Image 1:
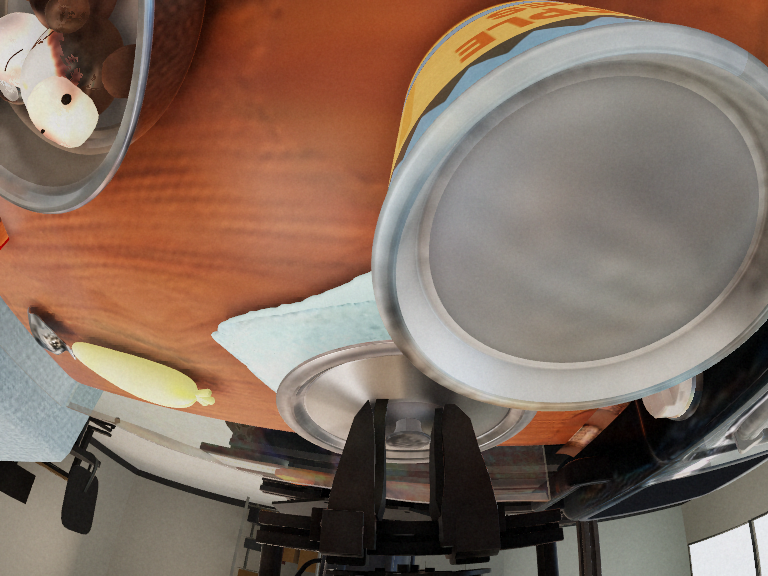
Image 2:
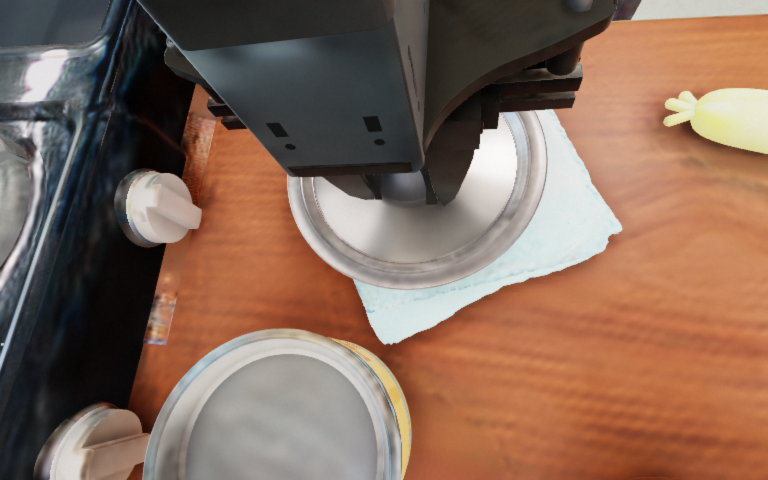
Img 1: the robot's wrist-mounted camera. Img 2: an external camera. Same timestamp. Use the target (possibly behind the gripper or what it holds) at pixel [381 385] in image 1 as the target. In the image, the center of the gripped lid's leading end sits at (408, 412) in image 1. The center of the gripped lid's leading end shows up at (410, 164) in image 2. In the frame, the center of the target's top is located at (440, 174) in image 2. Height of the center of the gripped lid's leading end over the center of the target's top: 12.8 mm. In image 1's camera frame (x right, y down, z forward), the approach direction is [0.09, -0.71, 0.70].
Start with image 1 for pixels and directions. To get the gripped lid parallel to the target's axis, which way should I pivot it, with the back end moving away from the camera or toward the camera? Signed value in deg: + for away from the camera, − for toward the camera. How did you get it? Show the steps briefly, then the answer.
Leading end at (408, 412)
10 mm back along its center line: (408, 436)
If it were straight, that would be at (406, 436)
The difference has a component of 0.2 px toward the camera
At about 1.0 px/mm, that's 0.2 / 1.0 = 0.2 mm
Its back end leans asin(0.2 / 10) = 1° that way, so its leading end points away from the camera
Final answer: 1

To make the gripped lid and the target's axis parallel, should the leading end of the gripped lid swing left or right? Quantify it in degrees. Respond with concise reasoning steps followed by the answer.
Leading end at (408, 412)
10 mm back along its center line: (408, 436)
If it were straight, that would be at (406, 436)
The difference has a component of 1.5 px right
At about 2.68 px/mm, that's 1.5 / 2.68 = 0.6 mm
Its back end leans asin(0.6 / 10) = 3° that way, so its leading end points left
Final answer: Right, 3°

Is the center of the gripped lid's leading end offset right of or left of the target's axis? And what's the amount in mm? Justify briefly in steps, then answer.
Leading end at (408, 412), target at (381, 385)
Gap along the axis ≈ 12.8 mm
Pushed straight on, it lands at (410, 384)
Its miss has a component of 28.3 px right
Scale that way ≈ 2.45 px/mm
Offset = 28.3 / 2.45 = 11.6 mm
Final answer: Right, 11.6 mm

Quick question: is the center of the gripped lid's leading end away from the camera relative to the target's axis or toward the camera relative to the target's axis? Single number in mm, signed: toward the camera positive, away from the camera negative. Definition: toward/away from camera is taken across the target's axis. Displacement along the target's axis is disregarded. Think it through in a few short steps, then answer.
Image 1: leading end at (408, 412), target at (381, 385)
Image 2: leading end at (410, 164), target at (440, 174)
Let g be the gap along the axis, d the offset away from image 1's camera, and s the offset to the right in image 1
s ≈ 11.6 mm
In image 1 it looks 9.6 mm out along the axis: 0.87 g + 0.5 d - 0.02 s = 9.6
In image 2 it looks 4.3 mm out along the axis: 0.45 g + 0.89 d + 0.08 s = 4.3
Solving: g = 12.9 mm, d = -2.7 mm
Final answer: 2.7
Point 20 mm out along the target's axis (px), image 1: (376, 429)
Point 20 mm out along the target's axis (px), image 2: (439, 150)
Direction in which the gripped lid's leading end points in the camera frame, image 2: [0.20, 0.28, 0.94]
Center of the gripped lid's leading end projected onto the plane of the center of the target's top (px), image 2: (412, 178)
